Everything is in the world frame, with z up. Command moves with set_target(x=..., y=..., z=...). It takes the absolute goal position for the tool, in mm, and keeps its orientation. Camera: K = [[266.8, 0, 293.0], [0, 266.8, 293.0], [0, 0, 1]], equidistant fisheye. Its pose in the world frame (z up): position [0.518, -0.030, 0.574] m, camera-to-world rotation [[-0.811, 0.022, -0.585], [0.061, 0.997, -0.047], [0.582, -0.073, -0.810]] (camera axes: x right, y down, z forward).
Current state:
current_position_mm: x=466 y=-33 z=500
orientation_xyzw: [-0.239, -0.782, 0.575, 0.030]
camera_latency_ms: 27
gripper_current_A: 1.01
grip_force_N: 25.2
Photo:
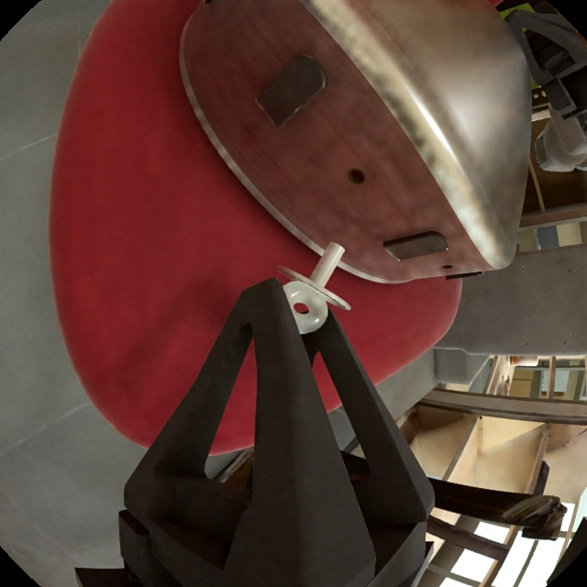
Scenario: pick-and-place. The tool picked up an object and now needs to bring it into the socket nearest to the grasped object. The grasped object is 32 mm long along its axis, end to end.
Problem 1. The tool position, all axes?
x=466 y=-33 z=500

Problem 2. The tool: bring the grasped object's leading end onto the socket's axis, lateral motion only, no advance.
set_target(x=471, y=-37, z=500)

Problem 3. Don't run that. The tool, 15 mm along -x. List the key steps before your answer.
Now at x=466 y=-33 z=500
Move by x=-15 y=0 z=0
x: 466 - 15 = 451
y: -33 + 0 = -33
z: 500 + 0 = 500
Final answer: set_target(x=451, y=-33, z=500)
